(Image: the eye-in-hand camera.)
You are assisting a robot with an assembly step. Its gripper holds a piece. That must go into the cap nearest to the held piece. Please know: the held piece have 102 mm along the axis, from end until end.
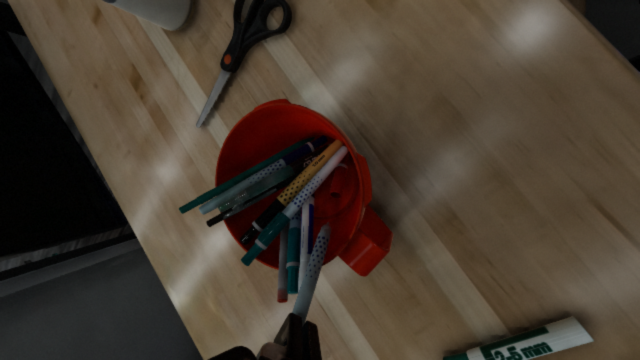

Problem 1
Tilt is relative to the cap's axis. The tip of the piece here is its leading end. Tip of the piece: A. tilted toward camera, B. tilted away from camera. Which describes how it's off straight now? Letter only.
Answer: B
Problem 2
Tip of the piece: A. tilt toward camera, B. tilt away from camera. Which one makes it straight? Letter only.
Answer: A
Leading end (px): (328, 221)
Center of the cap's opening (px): (335, 195)
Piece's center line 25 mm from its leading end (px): (320, 246)
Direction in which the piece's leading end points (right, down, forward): [0.27, -0.64, 0.72]
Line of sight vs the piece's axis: 53°
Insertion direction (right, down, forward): [0.23, -0.78, 0.57]
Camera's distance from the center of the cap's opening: 21.5 cm
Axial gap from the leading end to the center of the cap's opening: 26.1 mm
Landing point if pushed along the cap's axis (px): (334, 196)
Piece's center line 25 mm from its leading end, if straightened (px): (322, 249)
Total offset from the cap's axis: 2.5 mm
